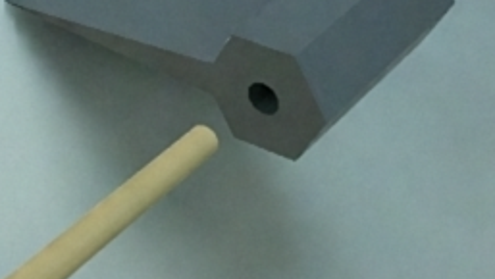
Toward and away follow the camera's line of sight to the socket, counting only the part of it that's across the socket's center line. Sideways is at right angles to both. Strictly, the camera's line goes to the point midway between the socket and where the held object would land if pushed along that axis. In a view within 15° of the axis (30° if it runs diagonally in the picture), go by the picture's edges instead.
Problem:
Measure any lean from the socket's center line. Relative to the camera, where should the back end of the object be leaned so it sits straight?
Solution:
Away from the camera

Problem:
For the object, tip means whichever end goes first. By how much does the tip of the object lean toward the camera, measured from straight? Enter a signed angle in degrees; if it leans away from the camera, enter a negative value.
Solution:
-5°

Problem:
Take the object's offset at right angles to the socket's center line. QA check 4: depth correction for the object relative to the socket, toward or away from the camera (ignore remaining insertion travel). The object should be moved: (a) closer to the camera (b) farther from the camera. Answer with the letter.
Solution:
b

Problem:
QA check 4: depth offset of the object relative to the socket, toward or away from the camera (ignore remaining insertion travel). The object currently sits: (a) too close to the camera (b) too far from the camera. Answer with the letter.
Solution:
a

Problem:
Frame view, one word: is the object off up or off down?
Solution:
up
